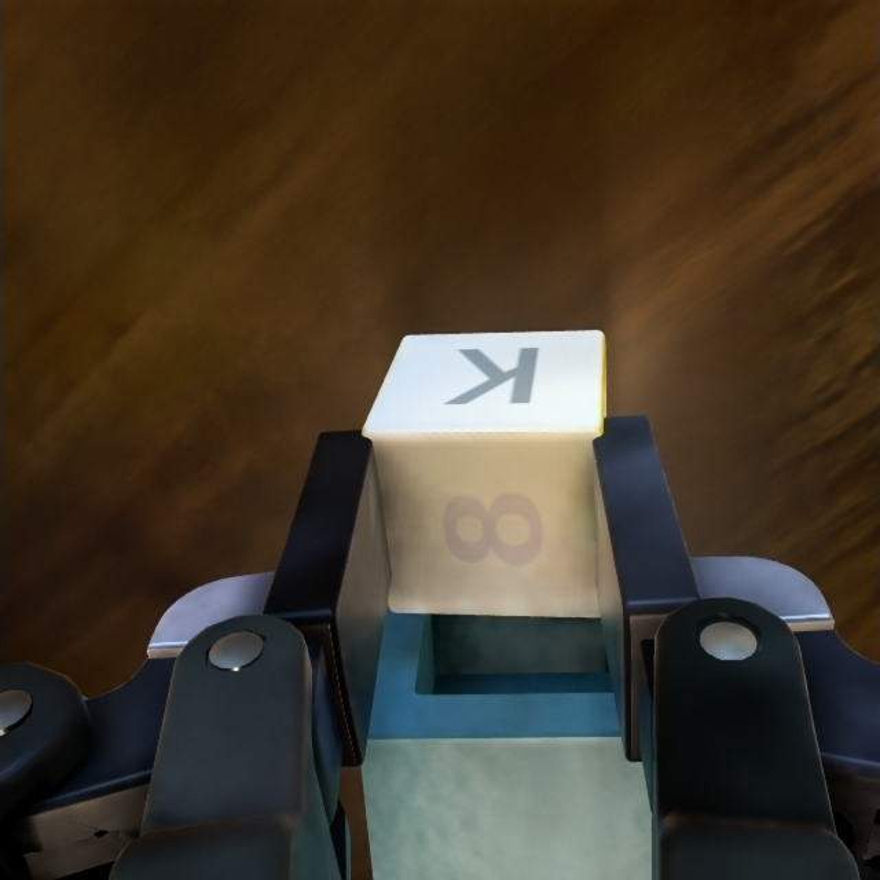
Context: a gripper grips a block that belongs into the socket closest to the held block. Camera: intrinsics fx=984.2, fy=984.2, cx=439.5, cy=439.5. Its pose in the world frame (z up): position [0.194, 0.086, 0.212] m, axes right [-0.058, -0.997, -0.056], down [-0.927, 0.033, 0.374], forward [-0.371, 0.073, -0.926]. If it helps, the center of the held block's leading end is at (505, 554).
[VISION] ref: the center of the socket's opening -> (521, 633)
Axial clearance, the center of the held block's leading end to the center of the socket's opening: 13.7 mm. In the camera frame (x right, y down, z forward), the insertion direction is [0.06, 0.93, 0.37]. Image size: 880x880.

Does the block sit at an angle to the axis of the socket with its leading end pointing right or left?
right
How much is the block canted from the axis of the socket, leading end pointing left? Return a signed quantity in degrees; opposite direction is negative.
-2
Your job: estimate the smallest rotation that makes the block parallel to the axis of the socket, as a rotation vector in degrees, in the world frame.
[0, 8, -2]
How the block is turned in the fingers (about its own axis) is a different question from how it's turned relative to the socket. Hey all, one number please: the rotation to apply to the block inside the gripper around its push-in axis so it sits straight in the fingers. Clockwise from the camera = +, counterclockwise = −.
-6°
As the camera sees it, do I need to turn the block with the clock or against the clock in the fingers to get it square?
against
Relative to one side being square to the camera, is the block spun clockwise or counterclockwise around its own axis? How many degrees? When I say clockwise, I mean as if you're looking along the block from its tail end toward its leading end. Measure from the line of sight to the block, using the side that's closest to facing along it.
clockwise, 8°
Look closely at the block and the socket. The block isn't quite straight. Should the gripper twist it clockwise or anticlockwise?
anticlockwise
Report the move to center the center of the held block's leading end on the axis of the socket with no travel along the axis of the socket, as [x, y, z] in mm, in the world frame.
[0.0, -2.1, -0.1]
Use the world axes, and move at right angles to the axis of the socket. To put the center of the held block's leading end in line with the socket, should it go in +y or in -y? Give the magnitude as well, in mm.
-y, 2.1 mm
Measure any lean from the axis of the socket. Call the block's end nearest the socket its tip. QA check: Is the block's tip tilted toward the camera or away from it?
The tip is tilted 8° away from the camera.
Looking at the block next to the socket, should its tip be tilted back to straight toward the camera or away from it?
Its tip should be tilted back toward the camera.
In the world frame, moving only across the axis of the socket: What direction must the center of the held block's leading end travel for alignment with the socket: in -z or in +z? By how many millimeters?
-z, 0.1 mm
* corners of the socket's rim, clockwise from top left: (428, 585), (613, 581), (636, 692), (413, 695)
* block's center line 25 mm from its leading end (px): (493, 403)
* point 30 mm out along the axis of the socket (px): (516, 450)
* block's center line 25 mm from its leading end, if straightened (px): (498, 393)
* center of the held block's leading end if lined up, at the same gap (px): (519, 553)
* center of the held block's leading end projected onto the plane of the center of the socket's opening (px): (508, 634)
